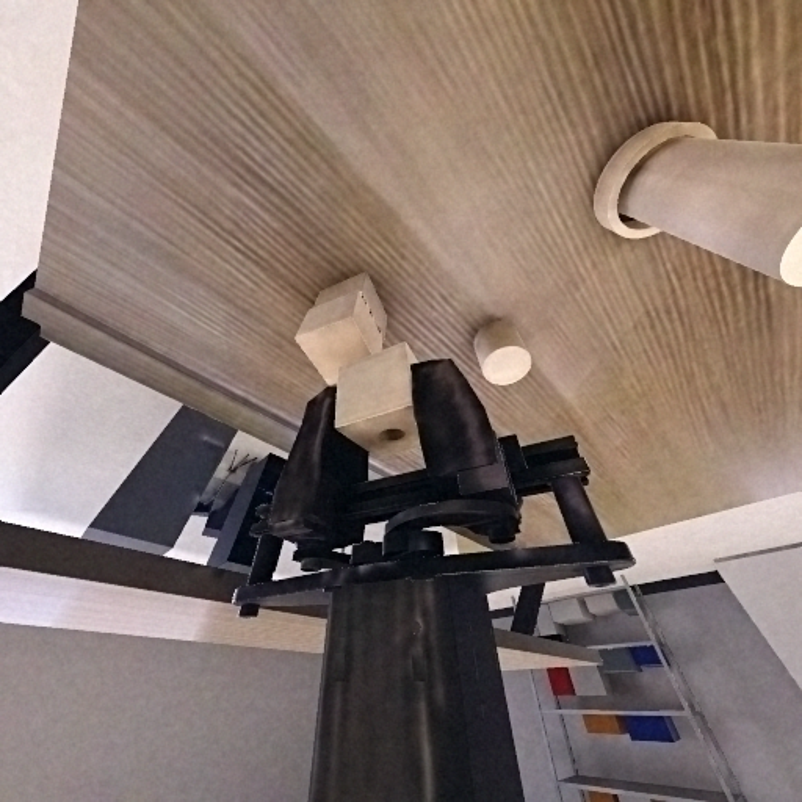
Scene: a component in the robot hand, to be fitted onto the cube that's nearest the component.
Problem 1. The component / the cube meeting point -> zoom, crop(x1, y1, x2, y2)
crop(250, 230, 530, 510)
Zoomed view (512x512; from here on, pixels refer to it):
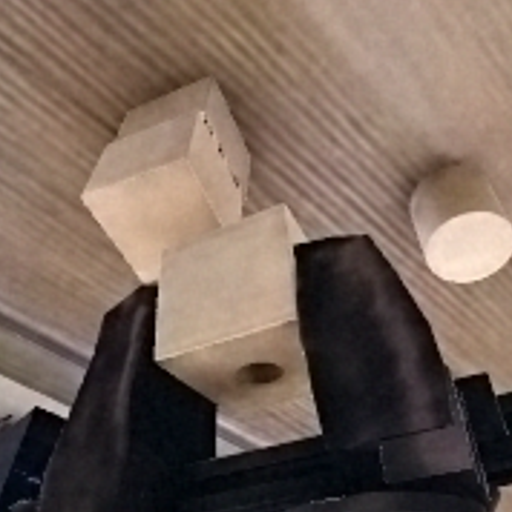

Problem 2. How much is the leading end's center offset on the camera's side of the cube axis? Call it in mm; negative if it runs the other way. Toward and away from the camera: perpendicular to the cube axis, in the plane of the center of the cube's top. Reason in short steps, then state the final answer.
Leading end at (251, 265), cube at (162, 227)
Gap along the axis ≈ 19.9 mm
Pushed straight on, it lands at (254, 216)
Its miss has a component of 28.4 px nearer to the camera
Scale that way ≈ 3.26 px/mm
Offset = 28.4 / 3.26 = 8.7 mm
=> 8.7

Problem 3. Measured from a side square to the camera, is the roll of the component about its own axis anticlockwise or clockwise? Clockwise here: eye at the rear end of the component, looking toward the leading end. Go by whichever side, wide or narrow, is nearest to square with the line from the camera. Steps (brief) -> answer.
Across its leading end, its midline runs from (195, 285) to (312, 244)
Square to the camera, that would run from (186, 269) to (316, 261)
So it's rolled about 24° anticlockwise
=> Anticlockwise

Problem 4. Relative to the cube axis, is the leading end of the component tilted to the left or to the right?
Left

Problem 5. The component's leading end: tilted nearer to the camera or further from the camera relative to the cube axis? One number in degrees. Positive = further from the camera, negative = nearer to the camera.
-11

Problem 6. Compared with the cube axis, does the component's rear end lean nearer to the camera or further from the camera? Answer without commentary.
Further

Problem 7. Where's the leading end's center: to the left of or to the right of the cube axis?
Right

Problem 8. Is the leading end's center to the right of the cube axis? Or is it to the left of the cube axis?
Right

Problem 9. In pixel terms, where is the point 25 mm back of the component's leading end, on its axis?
(257, 363)

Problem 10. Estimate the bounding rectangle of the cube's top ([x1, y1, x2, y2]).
[78, 157, 239, 285]

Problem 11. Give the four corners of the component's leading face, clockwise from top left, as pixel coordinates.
(157, 247), (284, 199), (335, 281), (226, 316)

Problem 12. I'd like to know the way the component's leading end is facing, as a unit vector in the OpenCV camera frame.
[-0.08, -0.83, 0.55]

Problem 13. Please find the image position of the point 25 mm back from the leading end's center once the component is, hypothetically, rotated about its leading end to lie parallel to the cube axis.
(247, 348)
